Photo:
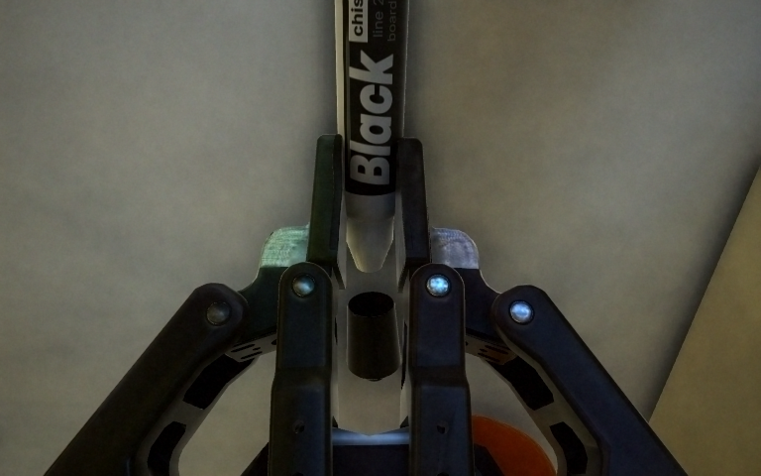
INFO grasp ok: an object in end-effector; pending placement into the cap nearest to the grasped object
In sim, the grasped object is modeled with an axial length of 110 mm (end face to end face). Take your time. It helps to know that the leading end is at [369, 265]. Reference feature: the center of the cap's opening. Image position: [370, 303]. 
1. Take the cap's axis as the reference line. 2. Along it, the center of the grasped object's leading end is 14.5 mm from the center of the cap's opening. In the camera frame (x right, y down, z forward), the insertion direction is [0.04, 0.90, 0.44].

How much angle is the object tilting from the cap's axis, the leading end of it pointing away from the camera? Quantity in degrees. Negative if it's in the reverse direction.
3.3

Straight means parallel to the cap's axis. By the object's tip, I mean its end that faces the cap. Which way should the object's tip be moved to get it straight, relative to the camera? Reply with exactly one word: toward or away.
toward
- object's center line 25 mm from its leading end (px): [369, 192]
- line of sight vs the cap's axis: 56.6°
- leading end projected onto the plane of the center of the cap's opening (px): [371, 304]
